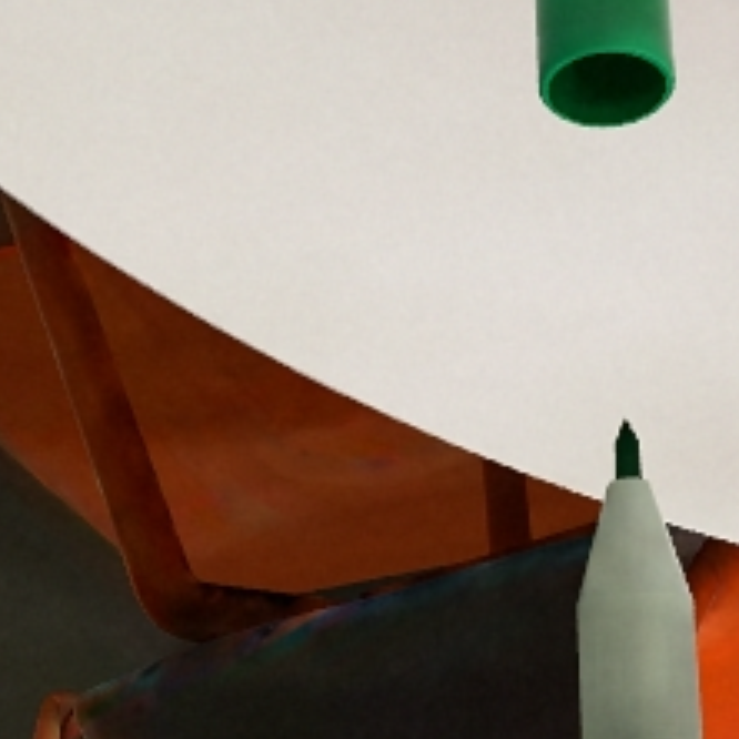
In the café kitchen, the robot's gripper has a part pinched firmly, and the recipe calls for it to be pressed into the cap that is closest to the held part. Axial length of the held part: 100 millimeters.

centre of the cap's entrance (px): (606, 89)
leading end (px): (625, 415)
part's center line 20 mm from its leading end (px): (639, 686)
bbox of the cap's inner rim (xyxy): [547, 52, 666, 124]
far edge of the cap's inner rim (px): (608, 124)
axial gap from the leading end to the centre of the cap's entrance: 29.7 mm
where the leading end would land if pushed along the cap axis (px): (608, 88)

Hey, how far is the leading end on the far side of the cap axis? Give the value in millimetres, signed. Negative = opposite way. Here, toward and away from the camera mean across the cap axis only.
-0.1

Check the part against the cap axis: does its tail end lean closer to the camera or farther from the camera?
farther

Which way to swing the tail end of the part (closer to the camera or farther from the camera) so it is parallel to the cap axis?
closer
